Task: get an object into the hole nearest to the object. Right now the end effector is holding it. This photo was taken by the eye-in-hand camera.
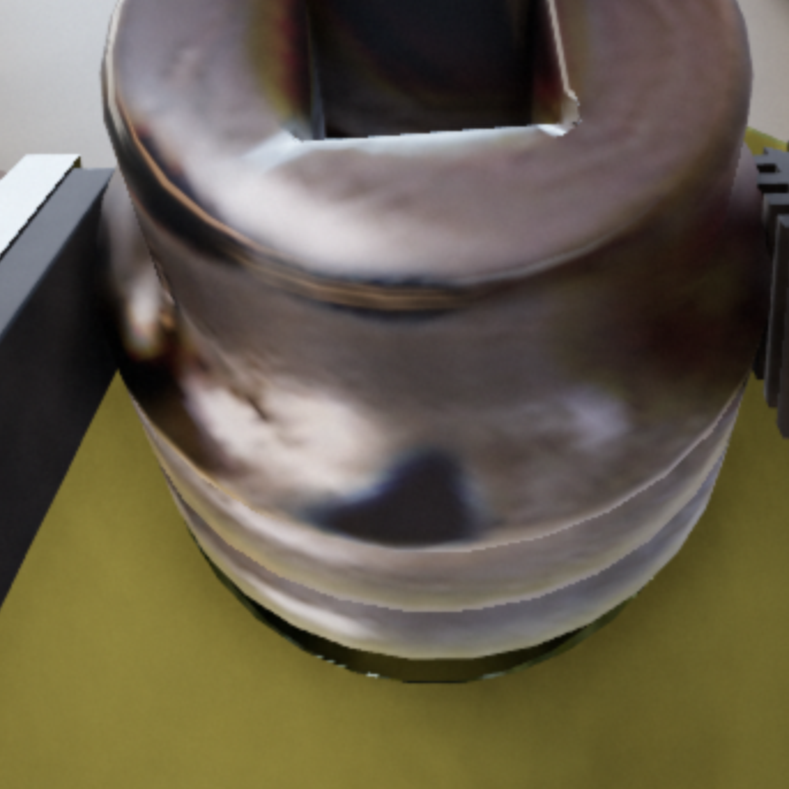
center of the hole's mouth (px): [439, 405]
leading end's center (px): [445, 394]
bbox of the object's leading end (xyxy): [159, 175, 725, 663]
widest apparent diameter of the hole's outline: 546 px
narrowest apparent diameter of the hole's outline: 532 px
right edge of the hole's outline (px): [707, 410]
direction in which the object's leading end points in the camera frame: [-0.02, 0.52, 0.86]
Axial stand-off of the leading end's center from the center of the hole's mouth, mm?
Hard to tell from nearly end-on: roughly 6 to 18 mm. A look from the side would help.
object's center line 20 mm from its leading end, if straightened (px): [459, 334]
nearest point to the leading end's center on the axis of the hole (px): [444, 384]
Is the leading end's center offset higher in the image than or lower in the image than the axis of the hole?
lower
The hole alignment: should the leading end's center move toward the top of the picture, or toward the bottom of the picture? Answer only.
up
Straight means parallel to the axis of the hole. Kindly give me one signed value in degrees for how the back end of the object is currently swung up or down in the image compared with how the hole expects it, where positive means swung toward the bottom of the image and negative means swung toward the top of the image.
-19.9°
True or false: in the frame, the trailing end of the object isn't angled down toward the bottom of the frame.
True
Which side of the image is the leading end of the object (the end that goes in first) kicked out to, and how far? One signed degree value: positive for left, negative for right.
-3.9°
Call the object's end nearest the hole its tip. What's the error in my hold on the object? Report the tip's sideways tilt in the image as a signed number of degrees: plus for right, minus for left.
3.9°
